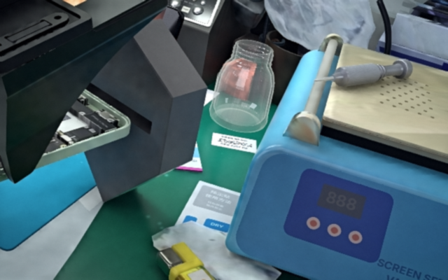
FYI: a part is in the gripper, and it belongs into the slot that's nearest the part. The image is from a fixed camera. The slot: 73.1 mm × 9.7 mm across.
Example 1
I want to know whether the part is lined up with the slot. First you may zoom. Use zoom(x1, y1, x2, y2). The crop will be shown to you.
zoom(40, 20, 180, 160)
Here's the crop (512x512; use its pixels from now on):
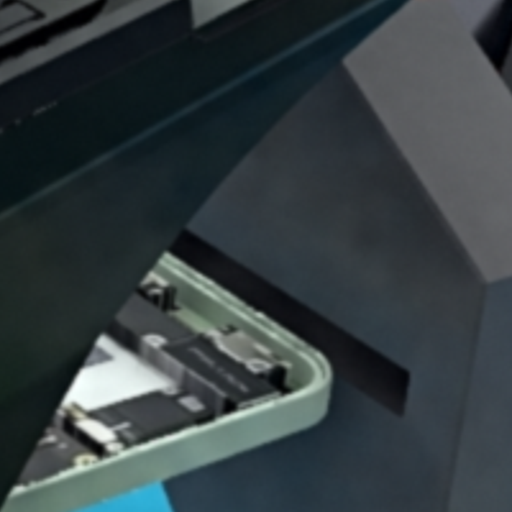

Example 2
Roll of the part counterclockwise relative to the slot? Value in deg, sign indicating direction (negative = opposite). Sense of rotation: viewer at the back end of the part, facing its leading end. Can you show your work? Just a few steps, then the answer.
Across its leading end, its midline runs from (223, 325) to (228, 290)
Matched to the slot, that would run from (223, 325) to (227, 290)
So it's rolled about 1° clockwise
Answer: -1

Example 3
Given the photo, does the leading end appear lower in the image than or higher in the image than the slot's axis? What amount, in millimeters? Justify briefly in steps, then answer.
Leading end at (225, 307), slot at (272, 308)
Gap along the axis ≈ 10.2 mm
Pushed straight in, it lands at (269, 295)
Its miss has a component of 13.3 px up in the image
Scale that way ≈ 5.4 px/mm
Offset = 13.3 / 5.4 = 2.5 mm
Answer: Higher, 2.5 mm
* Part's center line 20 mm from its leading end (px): (136, 333)
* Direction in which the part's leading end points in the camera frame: [0.61, -0.27, 0.74]
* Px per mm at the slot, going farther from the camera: 3.3
